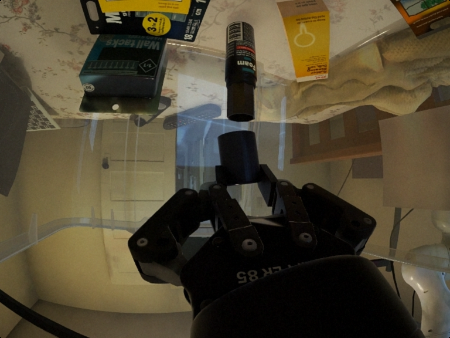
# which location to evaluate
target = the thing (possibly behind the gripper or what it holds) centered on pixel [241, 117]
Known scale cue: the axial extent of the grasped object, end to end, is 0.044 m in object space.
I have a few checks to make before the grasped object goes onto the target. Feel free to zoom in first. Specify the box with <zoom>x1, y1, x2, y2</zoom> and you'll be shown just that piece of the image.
<zoom>160, 80, 310, 230</zoom>
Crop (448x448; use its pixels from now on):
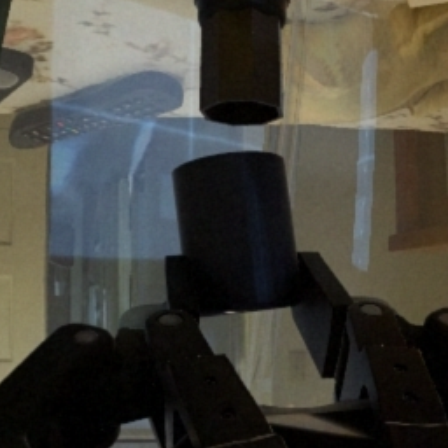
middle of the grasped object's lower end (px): (227, 167)
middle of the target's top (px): (242, 113)
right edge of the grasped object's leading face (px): (284, 160)
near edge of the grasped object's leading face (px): (227, 152)
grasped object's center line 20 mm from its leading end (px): (236, 232)
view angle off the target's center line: 71.2 degrees
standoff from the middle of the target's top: 22.1 mm
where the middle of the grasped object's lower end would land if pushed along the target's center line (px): (228, 99)
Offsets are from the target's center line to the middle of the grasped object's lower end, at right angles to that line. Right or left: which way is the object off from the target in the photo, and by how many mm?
Left, 4.5 mm
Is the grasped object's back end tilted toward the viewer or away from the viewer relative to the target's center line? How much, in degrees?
toward, 0.7 degrees
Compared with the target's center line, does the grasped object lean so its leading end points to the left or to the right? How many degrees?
left, 7.9 degrees
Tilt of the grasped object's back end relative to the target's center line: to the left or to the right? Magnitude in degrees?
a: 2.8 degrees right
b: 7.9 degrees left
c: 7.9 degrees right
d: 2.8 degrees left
c
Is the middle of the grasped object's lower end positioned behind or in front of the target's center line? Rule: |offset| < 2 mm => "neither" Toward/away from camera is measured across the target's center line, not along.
in front
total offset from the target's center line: 14.6 mm
